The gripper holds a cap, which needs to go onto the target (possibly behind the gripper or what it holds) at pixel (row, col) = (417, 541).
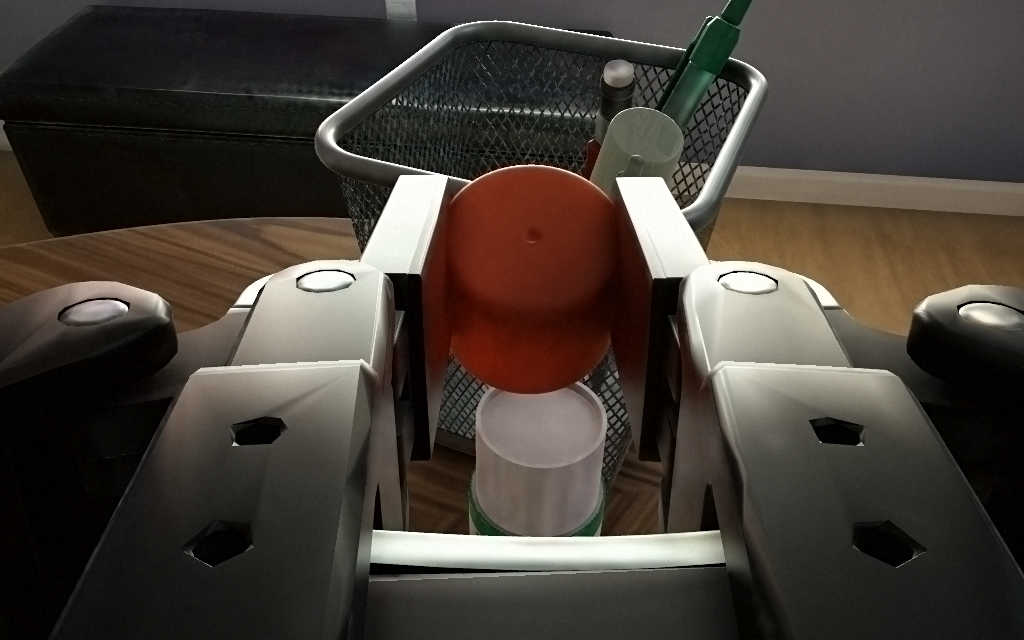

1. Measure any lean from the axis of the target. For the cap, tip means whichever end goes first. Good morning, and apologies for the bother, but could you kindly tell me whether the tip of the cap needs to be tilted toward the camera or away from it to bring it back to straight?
Toward
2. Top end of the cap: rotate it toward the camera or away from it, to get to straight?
Away
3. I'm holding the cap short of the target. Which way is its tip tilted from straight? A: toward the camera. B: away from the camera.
B
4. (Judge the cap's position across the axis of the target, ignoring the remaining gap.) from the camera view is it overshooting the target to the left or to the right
to the left
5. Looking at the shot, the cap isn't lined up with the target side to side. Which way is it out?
Left
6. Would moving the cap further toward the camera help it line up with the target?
No
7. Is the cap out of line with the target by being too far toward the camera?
Yes
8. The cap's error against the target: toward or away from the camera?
Toward
